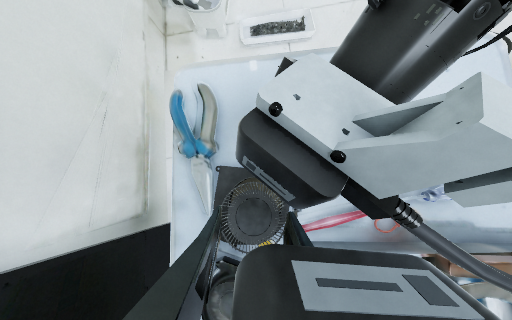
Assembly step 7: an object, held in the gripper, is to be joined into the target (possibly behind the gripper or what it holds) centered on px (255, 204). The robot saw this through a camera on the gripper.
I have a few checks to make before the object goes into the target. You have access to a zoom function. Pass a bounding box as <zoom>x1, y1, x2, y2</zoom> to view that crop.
<zoom>180, 130, 300, 250</zoom>
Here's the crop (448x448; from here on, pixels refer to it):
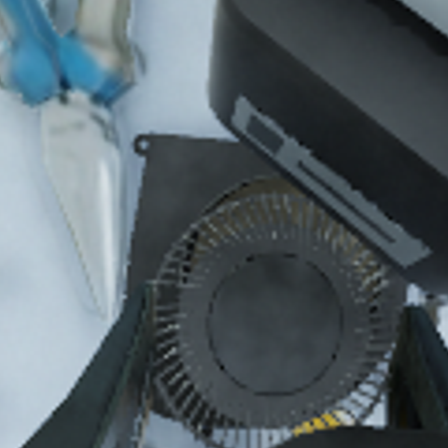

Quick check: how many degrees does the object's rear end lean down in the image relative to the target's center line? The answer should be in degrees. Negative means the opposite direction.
-9

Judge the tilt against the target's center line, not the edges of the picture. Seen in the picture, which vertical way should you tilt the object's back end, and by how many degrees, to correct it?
Down, 9°

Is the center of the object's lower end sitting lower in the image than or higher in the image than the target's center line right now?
Lower

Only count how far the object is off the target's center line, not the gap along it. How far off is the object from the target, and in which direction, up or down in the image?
3.3 mm down

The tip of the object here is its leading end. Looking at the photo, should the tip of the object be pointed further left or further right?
It should be pointed further right.

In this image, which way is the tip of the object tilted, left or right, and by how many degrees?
Left, 9 degrees

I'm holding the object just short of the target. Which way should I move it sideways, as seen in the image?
Left.

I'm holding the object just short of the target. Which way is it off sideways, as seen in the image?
Right.
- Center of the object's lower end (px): (274, 320)
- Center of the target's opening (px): (280, 276)
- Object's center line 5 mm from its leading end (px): (275, 322)
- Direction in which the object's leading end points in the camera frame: [-0.07, 0.27, 0.96]
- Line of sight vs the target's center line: 11 deg
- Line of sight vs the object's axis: 5 deg

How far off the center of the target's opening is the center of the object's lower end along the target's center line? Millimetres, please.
Unclear from nearly end-on: probably 27 to 47 mm. A side view would help.
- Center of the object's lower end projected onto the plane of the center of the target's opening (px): (288, 288)
